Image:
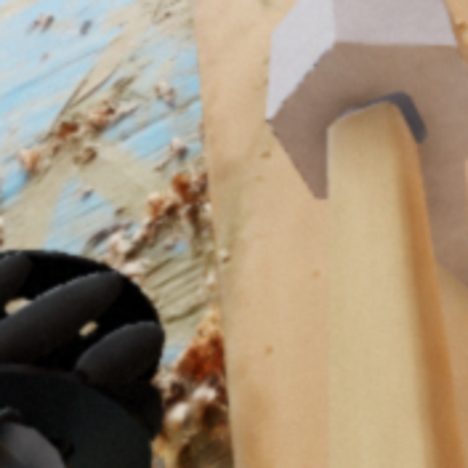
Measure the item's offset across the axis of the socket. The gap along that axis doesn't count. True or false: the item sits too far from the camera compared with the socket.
False

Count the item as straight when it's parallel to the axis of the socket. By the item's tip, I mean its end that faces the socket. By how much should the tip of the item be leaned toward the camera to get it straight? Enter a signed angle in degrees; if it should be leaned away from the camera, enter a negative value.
5°

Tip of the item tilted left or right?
Right

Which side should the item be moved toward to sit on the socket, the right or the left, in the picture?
right

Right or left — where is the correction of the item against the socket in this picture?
Right

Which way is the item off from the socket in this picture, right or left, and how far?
Left, 3 mm
